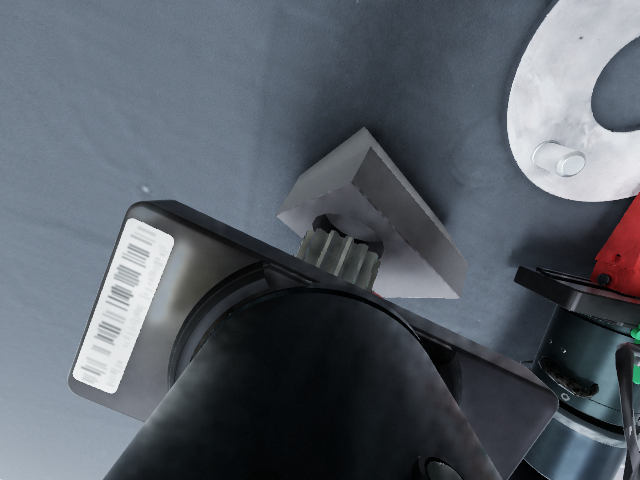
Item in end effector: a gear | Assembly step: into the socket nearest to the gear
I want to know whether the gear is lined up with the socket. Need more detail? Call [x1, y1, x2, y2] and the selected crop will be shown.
[270, 150, 430, 310]
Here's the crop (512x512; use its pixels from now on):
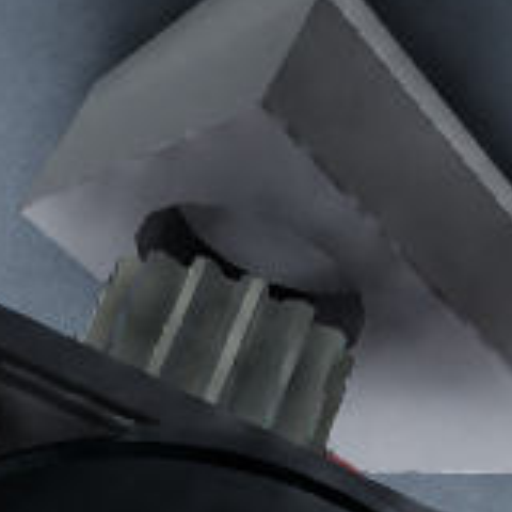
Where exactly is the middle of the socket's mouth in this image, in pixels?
[246, 286]
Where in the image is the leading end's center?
[230, 318]
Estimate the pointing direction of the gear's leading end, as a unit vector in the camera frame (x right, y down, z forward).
[0.38, -0.85, 0.35]
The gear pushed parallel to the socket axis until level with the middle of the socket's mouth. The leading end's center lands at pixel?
[252, 273]
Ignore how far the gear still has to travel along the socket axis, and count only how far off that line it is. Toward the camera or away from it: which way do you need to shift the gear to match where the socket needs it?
Away
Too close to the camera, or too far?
Too close.
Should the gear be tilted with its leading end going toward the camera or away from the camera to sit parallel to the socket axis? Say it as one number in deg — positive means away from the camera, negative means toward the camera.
7
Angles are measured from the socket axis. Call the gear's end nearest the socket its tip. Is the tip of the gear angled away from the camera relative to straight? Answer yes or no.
no
